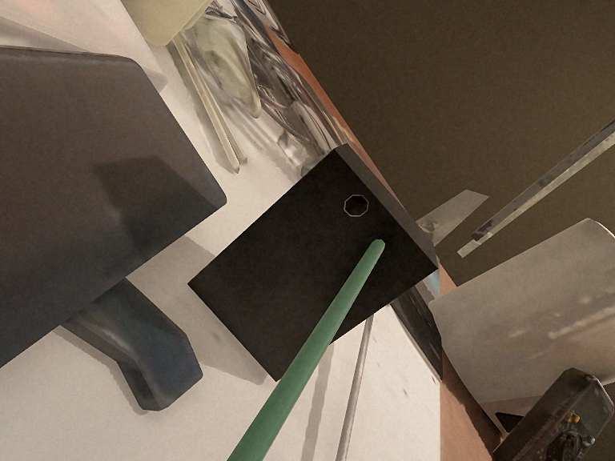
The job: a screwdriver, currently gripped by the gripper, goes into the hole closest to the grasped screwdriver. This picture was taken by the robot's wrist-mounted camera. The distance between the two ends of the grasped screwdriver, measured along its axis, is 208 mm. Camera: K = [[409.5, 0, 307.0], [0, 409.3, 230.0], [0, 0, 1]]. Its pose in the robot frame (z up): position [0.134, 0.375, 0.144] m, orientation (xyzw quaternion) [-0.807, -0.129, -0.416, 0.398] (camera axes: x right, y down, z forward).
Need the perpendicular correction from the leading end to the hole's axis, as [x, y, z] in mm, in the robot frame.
[-13.5, 8.6, 1.1]
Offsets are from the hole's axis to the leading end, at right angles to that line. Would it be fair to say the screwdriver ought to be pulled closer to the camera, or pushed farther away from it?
pulled
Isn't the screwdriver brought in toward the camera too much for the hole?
No
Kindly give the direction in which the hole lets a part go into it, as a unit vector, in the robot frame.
[0.54, 0.84, 0.00]
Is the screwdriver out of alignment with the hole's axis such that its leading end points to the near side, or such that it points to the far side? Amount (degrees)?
Near side, 10 degrees
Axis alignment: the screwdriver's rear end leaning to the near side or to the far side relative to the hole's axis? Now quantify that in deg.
Far side, 10 degrees
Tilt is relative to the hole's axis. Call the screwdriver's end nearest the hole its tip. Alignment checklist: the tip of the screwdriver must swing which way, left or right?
left
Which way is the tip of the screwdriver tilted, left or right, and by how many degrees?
Right, 7 degrees
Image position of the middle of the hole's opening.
(356, 206)
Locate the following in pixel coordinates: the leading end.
(378, 245)
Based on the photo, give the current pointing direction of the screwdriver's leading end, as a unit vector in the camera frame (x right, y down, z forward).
[0.39, -0.36, 0.85]
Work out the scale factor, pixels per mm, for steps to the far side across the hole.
2.7
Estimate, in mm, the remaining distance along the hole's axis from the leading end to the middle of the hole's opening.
Unclear from nearly end-on: roughly 0 to 8 mm. A side view would settle it.
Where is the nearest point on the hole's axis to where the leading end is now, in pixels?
(355, 208)
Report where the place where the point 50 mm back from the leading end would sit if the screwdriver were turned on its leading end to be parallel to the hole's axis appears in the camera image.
(364, 303)
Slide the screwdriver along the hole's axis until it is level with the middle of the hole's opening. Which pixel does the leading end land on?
(378, 242)
